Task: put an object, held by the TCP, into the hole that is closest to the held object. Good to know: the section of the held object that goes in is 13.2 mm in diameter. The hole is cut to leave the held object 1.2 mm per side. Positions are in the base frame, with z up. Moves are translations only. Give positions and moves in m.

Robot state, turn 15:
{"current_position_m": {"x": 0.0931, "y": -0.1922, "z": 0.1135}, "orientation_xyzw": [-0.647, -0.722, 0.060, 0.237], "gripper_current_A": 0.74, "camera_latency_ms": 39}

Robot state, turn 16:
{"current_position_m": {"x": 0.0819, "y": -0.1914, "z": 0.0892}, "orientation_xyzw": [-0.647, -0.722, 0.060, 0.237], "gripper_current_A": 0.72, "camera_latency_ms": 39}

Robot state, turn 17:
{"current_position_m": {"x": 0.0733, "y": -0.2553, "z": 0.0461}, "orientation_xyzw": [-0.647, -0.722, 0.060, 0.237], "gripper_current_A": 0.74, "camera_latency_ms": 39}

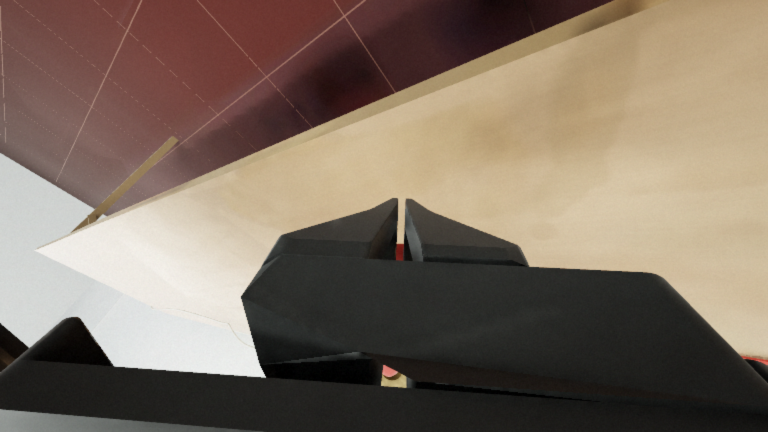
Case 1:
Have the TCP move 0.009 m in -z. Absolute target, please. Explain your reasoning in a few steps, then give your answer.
Now at {"x": 0.0733, "y": -0.2553, "z": 0.0461}
Move by {"x": 0.0000, "y": 0.0000, "z": -0.0090}
x: 0.0733 + 0.0000 = 0.0733
y: -0.2553 + 0.0000 = -0.2553
z: 0.0461 - 0.0090 = 0.0371
So: {"x": 0.0733, "y": -0.2553, "z": 0.0371}
